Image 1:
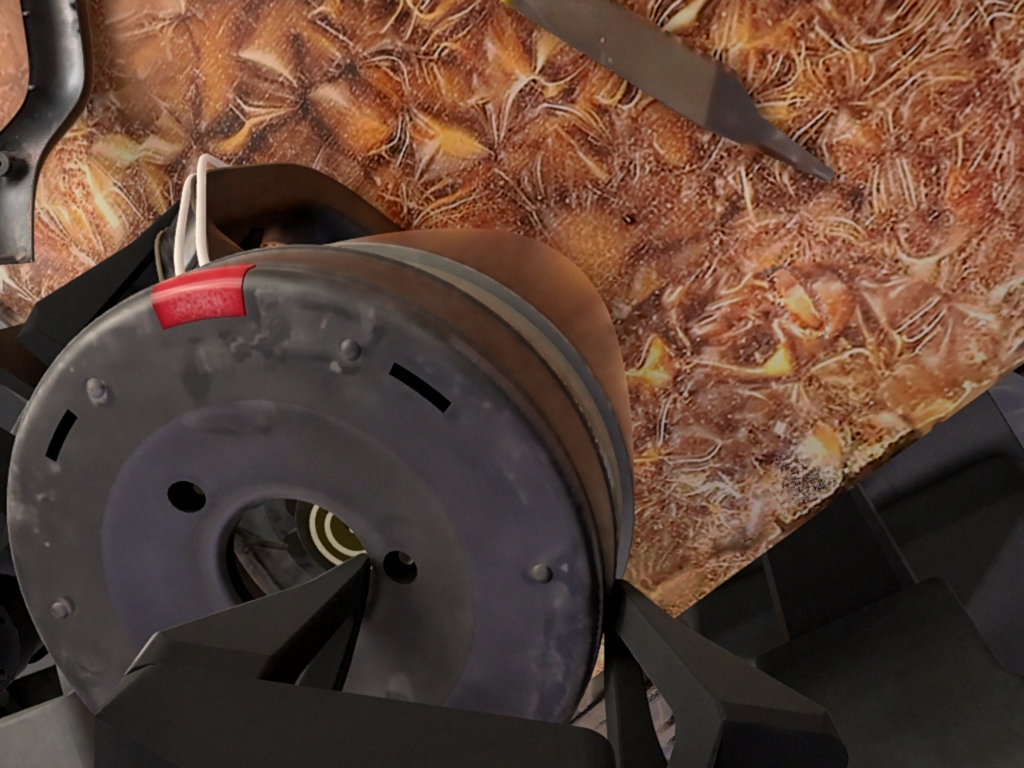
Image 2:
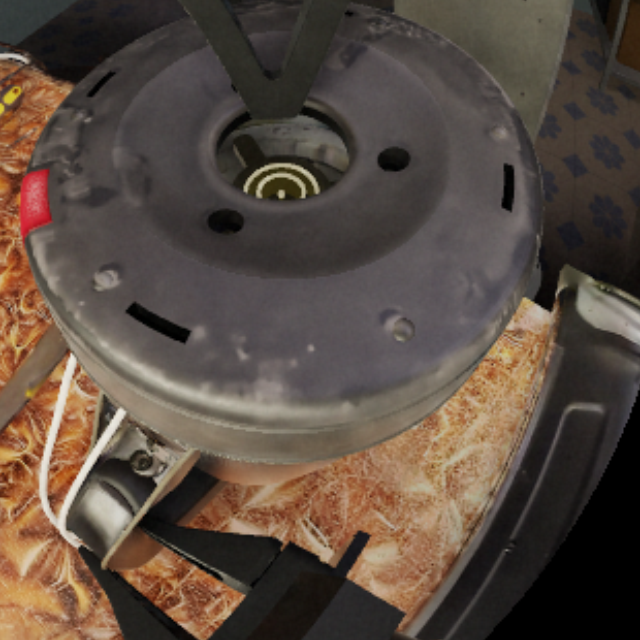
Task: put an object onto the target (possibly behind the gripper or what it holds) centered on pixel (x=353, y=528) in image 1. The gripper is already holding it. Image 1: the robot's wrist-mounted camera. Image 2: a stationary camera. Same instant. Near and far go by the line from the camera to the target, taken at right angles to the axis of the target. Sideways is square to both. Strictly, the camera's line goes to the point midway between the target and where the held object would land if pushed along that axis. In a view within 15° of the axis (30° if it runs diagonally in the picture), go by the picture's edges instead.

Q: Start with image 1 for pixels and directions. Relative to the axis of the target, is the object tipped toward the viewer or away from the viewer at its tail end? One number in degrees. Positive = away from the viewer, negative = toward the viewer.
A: 0
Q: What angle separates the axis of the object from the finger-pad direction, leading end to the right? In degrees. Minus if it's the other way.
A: 9
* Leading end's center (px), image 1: [332, 530]
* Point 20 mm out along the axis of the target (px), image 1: [323, 565]
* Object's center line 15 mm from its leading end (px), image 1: [308, 558]
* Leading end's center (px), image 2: [282, 198]
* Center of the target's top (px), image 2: [281, 193]
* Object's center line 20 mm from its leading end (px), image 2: [282, 150]
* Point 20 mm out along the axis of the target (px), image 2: [281, 147]
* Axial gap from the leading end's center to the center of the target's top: 3.3 mm
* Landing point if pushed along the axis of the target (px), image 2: [282, 205]
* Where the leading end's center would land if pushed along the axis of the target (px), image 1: [336, 525]
